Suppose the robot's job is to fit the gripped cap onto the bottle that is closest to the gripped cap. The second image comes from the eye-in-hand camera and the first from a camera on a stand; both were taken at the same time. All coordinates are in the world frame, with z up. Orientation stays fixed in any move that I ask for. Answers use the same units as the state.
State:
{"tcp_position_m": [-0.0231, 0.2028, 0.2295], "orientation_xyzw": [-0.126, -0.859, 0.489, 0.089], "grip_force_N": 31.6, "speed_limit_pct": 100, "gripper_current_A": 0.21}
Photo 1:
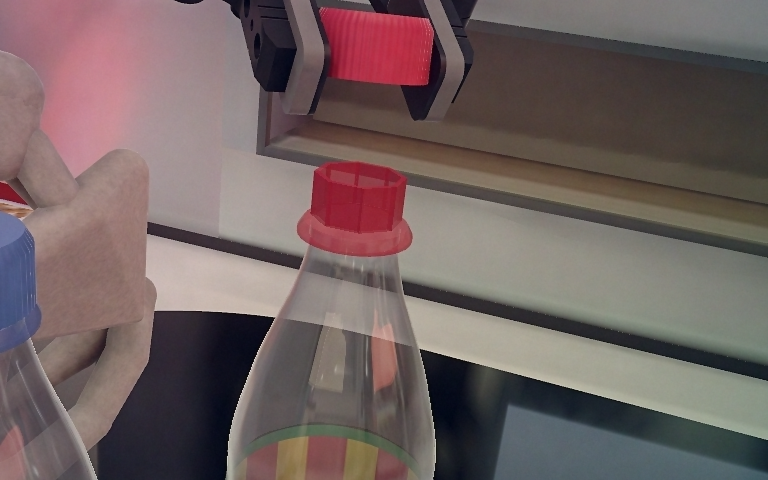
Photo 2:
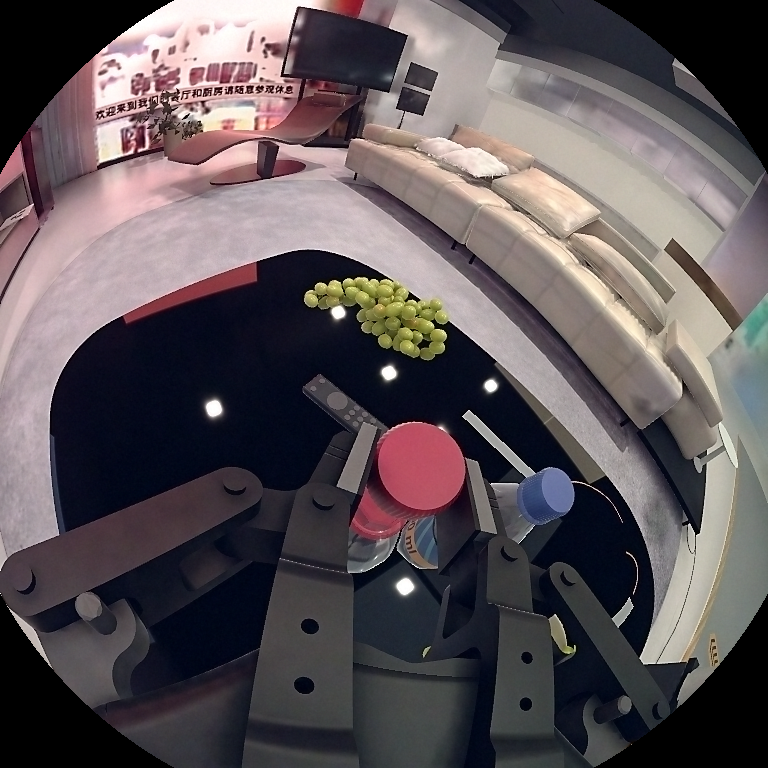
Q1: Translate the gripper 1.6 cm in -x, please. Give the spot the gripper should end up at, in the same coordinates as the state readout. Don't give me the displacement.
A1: [-0.0391, 0.2028, 0.2295]

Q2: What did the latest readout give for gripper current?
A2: 0.21 A
